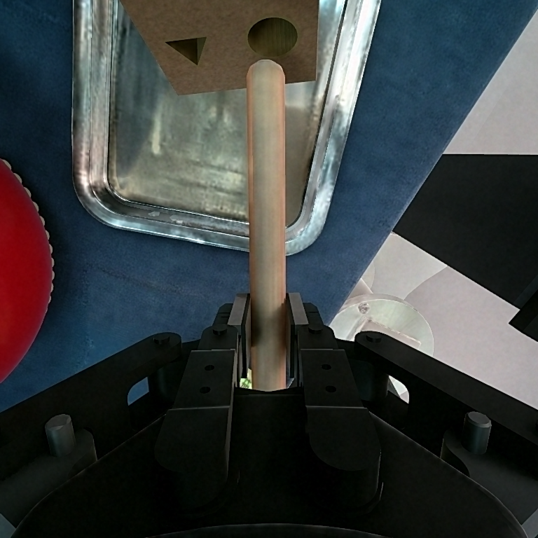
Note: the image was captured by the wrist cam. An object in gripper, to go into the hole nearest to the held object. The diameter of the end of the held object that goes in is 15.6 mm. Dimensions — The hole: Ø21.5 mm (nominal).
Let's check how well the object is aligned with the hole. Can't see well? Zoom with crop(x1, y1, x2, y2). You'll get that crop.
crop(140, 0, 410, 270)
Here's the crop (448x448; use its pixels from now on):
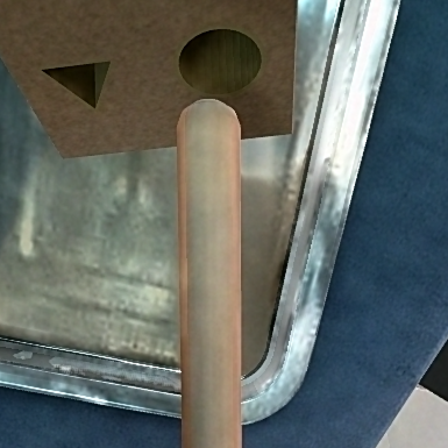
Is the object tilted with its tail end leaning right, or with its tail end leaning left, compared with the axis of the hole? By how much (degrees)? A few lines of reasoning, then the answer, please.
Leading end at (208, 106)
50 mm back along its center line: (210, 315)
If it were straight, that would be at (216, 304)
The difference has a component of 7.4 px left
At about 4.09 px/mm, that's 7.4 / 4.09 = 1.8 mm
Its tail end leans asin(1.8 / 50) = 2° that way, so its leading end points right
=> 2° left
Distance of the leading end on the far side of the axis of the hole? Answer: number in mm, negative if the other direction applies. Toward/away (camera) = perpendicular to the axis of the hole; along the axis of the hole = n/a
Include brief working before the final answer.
Leading end at (208, 106), hole at (219, 64)
Gap along the axis ≈ 17.4 mm
Pushed straight in, it lands at (205, 41)
Its miss has a component of 23.4 px toward the camera
Scale that way ≈ 3.16 px/mm
Offset = 23.4 / 3.16 = 7.4 mm
=> -7.4
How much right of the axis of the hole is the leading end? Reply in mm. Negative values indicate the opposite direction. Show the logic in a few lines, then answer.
Leading end at (208, 106), hole at (219, 64)
Gap along the axis ≈ 17.4 mm
Pushed straight in, it lands at (205, 41)
Its miss has a component of 13.4 px left
Scale that way ≈ 3.94 px/mm
Offset = 13.4 / 3.94 = 3.4 mm
=> -3.4
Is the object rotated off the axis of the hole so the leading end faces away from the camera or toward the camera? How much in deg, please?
14° toward
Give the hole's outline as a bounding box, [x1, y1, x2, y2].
[178, 29, 261, 94]
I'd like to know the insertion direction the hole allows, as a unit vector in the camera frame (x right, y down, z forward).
[-0.04, -0.99, 0.11]
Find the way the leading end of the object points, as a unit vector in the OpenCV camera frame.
[-0.01, -0.99, -0.13]
